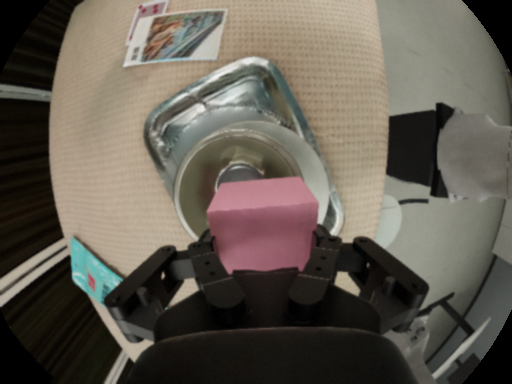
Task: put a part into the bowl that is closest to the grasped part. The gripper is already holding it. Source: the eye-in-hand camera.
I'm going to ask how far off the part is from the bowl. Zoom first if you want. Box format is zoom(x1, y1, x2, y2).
zoom(110, 10, 370, 270)
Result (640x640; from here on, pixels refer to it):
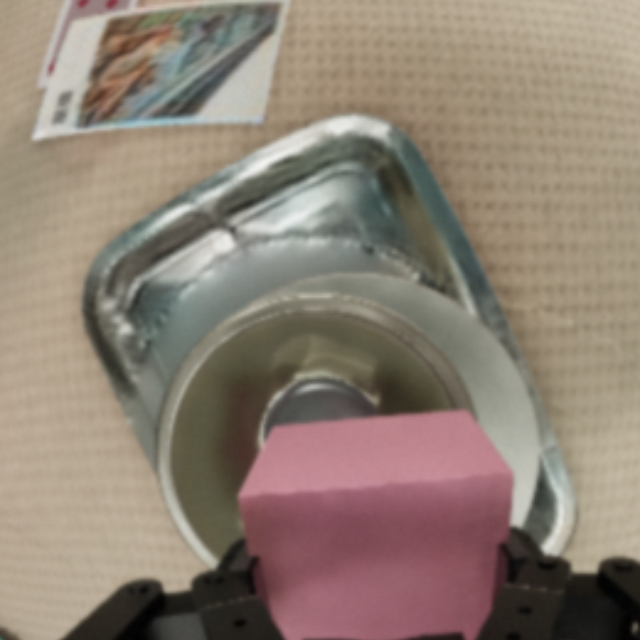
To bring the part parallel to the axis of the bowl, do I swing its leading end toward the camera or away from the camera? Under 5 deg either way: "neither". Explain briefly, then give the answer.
If it were straight, the part would be seen about 20° from end-on
It's seen about 28° from end-on
Its back end leans 28 - 20 = 8° away from the camera, so its leading end points toward the camera
Answer: away
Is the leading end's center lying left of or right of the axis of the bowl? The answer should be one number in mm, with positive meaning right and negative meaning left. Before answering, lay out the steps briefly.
Leading end at (374, 504), bowl at (313, 465)
Gap along the axis ≈ 11.2 mm
Pushed straight in, it lands at (373, 495)
Its miss has a component of 63.1 px right
Scale that way ≈ 2.49 px/mm
Offset = 63.1 / 2.49 = 25.3 mm
Answer: +25.3
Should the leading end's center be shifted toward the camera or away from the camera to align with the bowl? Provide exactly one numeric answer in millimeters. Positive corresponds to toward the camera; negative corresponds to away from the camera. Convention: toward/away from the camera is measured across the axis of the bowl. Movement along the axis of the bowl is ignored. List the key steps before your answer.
Leading end at (374, 504), bowl at (313, 465)
Gap along the axis ≈ 11.2 mm
Pushed straight in, it lands at (373, 495)
Its miss has a component of 24.0 px away from the camera
Scale that way ≈ 2.38 px/mm
Offset = 24.0 / 2.38 = 10.1 mm
Answer: +10.1
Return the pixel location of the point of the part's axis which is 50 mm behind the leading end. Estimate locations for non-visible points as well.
(380, 584)
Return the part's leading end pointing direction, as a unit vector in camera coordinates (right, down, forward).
[0.00, -0.36, 0.93]
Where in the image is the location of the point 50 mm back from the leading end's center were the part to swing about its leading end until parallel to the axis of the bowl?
(381, 563)
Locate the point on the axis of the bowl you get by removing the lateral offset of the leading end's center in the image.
(310, 473)
